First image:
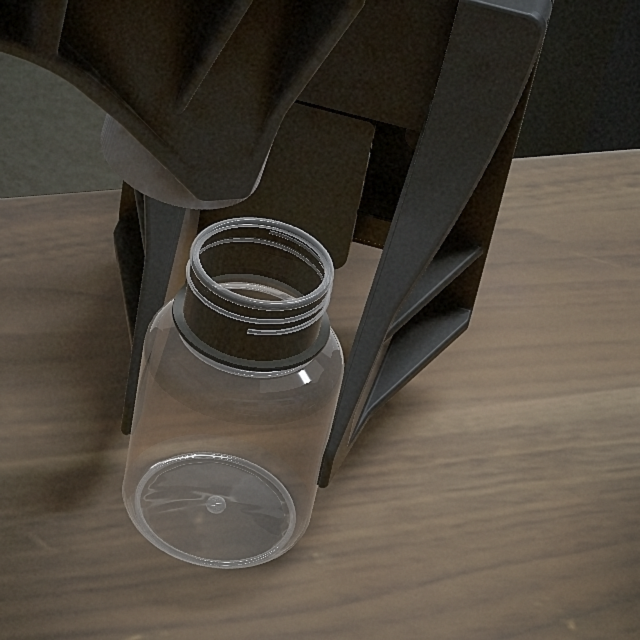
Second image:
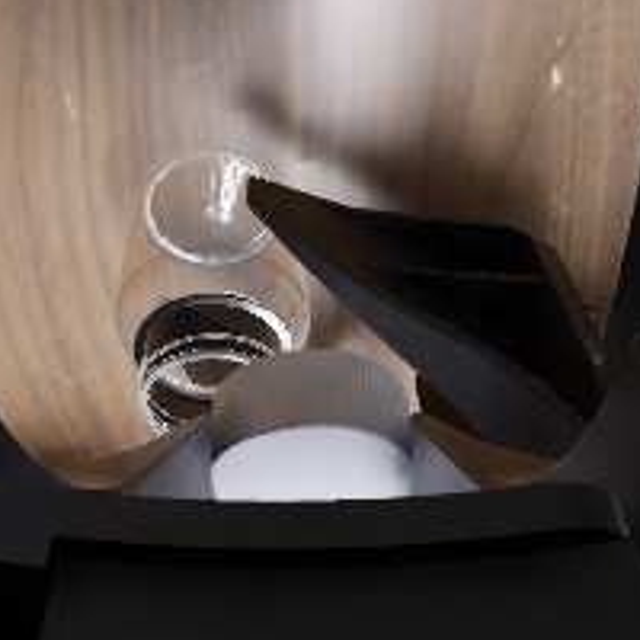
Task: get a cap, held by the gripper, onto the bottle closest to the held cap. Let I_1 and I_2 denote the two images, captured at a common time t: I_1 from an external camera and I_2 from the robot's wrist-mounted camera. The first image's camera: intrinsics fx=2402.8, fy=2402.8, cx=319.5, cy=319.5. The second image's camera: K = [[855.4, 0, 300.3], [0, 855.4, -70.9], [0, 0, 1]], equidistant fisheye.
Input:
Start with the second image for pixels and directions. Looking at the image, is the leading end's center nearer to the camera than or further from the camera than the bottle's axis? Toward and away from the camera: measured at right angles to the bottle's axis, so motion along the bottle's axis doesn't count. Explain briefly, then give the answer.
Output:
The second image: leading end at (315, 408), bottle at (214, 406)
The first image: leading end at (181, 155), bottle at (262, 259)
Let g be the gap along the axis, d the offset away from the second image's camera, and s the offset to the right in the second image
s ≈ 20.1 mm
In the second image it looks 1.0 mm out along the axis: 0.74 g + 0.67 d - 0.05 s = 1.0
In the first image it looks -22.4 mm across the axis (right is positive): 0.89 d - 0.46 s = -22.4
Solving: g = 16.1 mm, d = -14.8 mm
So: nearer
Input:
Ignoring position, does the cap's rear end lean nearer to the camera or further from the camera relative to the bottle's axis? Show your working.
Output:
Leading end at (315, 408)
10 mm back along its center line: (316, 450)
If it were straight, that would be at (321, 447)
The difference has a component of 2.6 px further from the camera
At about 3.24 px/mm, that's 2.6 / 3.24 = 0.8 mm
Its rear end leans asin(0.8 / 10) = 5° that way, so its leading end points nearer to the camera
So: further
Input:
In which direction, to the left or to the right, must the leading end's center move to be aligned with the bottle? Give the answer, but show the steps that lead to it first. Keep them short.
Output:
Leading end at (315, 408), bottle at (214, 406)
Gap along the axis ≈ 15.8 mm
Pushed straight on, it lands at (307, 353)
Its miss has a component of 96.6 px to the right
Scale that way ≈ 4.79 px/mm
Offset = 96.6 / 4.79 = 20.2 mm
So: left
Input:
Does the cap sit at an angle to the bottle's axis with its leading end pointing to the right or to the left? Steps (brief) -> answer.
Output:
Leading end at (315, 408)
10 mm back along its center line: (316, 450)
If it were straight, that would be at (321, 447)
The difference has a component of 4.9 px to the left
At about 5.51 px/mm, that's 4.9 / 5.51 = 0.9 mm
Its rear end leans asin(0.9 / 10) = 5° that way, so its leading end points to the right
So: right
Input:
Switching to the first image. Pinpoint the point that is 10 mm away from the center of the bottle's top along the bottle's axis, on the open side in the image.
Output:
(270, 223)
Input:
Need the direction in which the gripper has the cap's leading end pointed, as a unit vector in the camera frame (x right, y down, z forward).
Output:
[-0.28, 0.73, 0.63]
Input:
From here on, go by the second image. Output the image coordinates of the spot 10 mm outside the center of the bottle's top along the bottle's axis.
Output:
(215, 440)
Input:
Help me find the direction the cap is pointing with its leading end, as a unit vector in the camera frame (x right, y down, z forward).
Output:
[-0.01, -0.36, 0.93]
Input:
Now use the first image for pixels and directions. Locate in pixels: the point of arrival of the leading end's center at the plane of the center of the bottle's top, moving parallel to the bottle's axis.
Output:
(172, 211)
